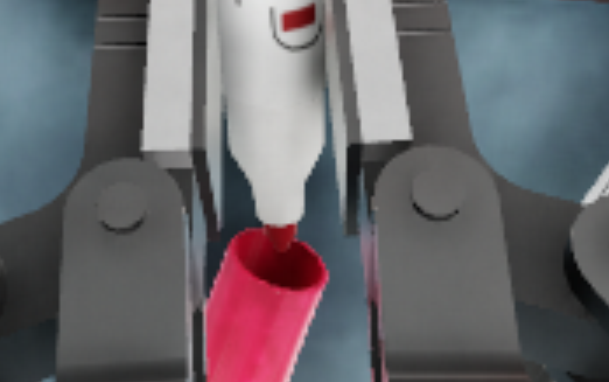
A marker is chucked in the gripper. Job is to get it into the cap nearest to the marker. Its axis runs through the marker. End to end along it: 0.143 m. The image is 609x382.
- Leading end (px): [281, 248]
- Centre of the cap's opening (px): [279, 259]
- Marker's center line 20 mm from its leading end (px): [275, 124]
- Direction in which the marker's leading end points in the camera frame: [0.06, 0.92, 0.38]
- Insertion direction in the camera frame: [-0.29, 0.89, 0.36]
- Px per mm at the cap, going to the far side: 3.8
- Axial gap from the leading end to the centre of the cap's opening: 1.7 mm
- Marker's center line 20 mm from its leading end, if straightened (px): [327, 129]
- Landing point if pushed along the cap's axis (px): [277, 258]
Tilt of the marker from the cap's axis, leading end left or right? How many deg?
20 deg right
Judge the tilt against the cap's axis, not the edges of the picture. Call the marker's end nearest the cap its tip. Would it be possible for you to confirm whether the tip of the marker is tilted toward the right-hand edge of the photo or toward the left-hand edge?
It is tilted toward the right-hand edge.
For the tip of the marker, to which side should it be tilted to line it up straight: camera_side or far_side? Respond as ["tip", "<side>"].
["tip", "camera_side"]
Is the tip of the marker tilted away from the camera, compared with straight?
Yes
